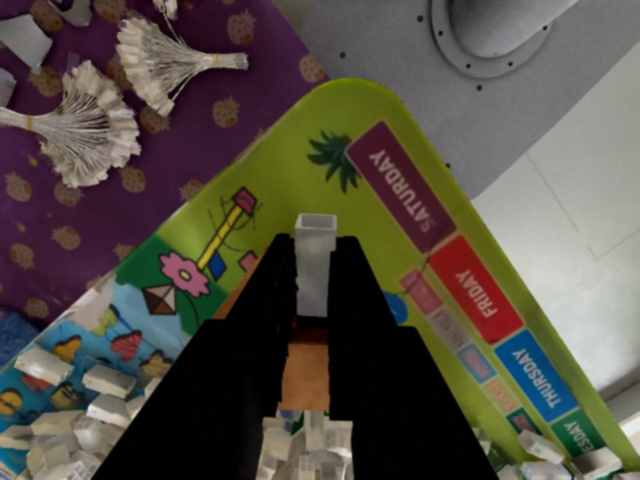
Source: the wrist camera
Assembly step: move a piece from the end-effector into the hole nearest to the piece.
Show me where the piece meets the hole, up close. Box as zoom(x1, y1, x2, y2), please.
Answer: zoom(200, 190, 360, 350)
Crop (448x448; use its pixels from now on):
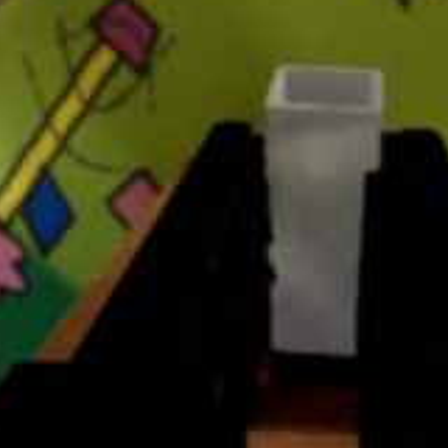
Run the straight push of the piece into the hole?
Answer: No. Tilt the piece's tail end 13.3° away from the camera, pivoting on its leading end. Twist it 3.1° counterclockwise, as seen from its tail end. Move the piece 2 mm towards the camera. Then push it straight in.
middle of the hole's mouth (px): [313, 358]
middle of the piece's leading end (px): [319, 322]
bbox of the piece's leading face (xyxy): [270, 292, 362, 356]
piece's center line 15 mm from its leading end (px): [323, 197]
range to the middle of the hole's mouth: 7.3 cm
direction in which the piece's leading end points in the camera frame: [-0.04, 0.90, 0.44]
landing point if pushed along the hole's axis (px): [317, 349]
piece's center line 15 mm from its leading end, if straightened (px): [327, 182]
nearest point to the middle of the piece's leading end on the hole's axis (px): [315, 331]
